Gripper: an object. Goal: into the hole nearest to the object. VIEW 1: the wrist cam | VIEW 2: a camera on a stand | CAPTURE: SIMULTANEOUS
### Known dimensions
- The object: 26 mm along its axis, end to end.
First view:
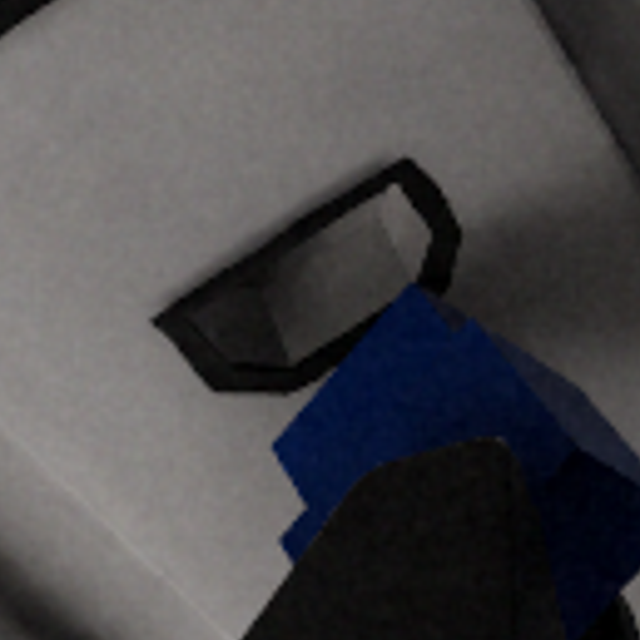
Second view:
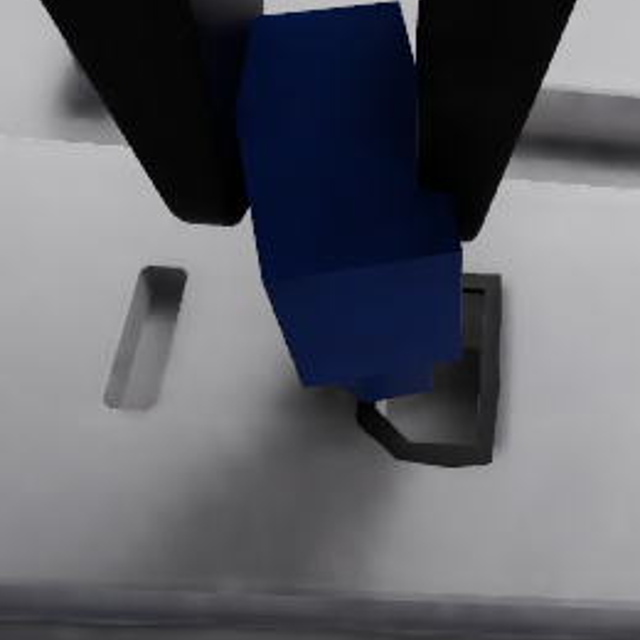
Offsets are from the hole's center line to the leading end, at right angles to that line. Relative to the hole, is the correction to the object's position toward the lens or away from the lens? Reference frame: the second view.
Toward the lens
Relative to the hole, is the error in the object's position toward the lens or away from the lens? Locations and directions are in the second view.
Away from the lens
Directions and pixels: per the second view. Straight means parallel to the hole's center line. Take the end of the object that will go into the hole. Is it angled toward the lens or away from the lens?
Away from the lens
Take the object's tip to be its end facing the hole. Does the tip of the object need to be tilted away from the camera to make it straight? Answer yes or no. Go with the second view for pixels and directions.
no
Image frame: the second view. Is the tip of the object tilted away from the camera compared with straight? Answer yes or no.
yes
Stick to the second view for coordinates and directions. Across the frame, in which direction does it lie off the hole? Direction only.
left
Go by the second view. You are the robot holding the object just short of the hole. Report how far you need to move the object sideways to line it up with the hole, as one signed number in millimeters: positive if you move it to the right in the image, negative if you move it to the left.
+5 mm
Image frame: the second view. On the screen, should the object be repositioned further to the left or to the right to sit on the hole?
It should be repositioned further to the right.
